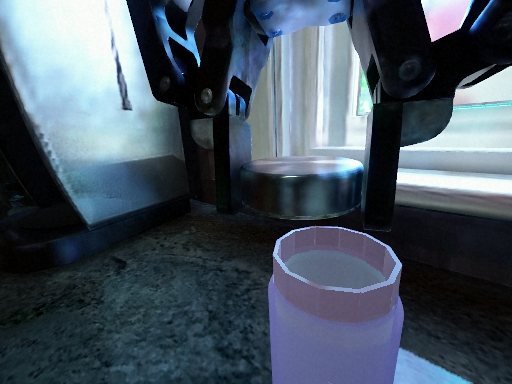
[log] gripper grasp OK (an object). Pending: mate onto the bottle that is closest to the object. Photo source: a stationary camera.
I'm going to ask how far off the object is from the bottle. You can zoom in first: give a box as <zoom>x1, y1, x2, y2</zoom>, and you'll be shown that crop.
<zoom>160, 90, 420, 350</zoom>
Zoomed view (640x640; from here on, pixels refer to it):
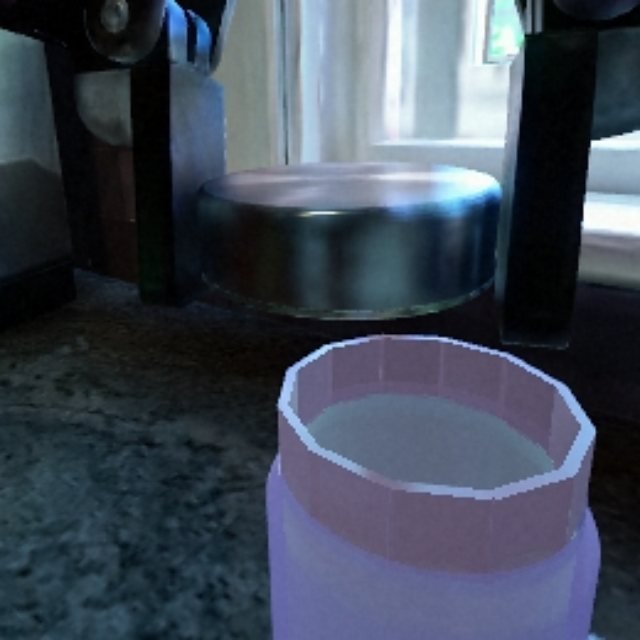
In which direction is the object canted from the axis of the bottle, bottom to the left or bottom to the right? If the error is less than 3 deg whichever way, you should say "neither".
neither
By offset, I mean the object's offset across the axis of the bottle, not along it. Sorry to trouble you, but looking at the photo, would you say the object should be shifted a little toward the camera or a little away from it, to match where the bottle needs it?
toward
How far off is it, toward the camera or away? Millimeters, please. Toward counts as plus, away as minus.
-16 mm
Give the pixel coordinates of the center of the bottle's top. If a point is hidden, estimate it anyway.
(422, 395)
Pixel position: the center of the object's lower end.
(340, 265)
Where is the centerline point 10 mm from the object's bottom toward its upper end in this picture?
(340, 203)
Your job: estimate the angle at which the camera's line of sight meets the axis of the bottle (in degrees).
60
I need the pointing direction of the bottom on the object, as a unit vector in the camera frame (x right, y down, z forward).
[0.05, 0.96, 0.28]
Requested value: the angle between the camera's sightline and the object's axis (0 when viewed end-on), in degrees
72
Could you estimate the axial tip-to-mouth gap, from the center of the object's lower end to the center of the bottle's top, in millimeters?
13
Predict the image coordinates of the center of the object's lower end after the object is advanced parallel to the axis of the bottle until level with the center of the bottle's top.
(340, 338)
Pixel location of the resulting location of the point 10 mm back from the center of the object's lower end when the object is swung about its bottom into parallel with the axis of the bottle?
(340, 203)
